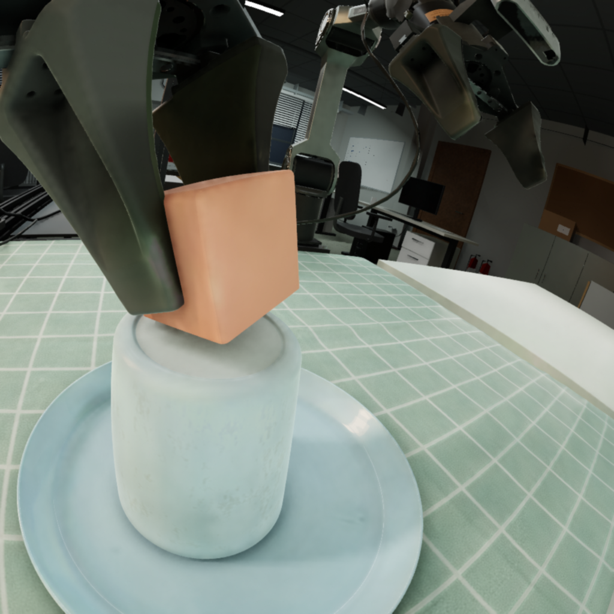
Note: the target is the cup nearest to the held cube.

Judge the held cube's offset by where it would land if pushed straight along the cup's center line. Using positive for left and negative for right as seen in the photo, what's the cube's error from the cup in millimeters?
-2.4 mm

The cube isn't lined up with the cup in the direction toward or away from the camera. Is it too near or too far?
Too far

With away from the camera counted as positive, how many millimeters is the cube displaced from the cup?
2.7 mm

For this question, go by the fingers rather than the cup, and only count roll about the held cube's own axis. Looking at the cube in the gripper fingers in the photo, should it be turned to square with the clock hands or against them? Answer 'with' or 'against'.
against

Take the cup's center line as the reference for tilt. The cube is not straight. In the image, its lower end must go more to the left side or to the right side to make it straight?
left

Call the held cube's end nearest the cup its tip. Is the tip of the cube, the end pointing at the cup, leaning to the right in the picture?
Yes

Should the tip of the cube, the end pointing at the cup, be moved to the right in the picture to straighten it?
No
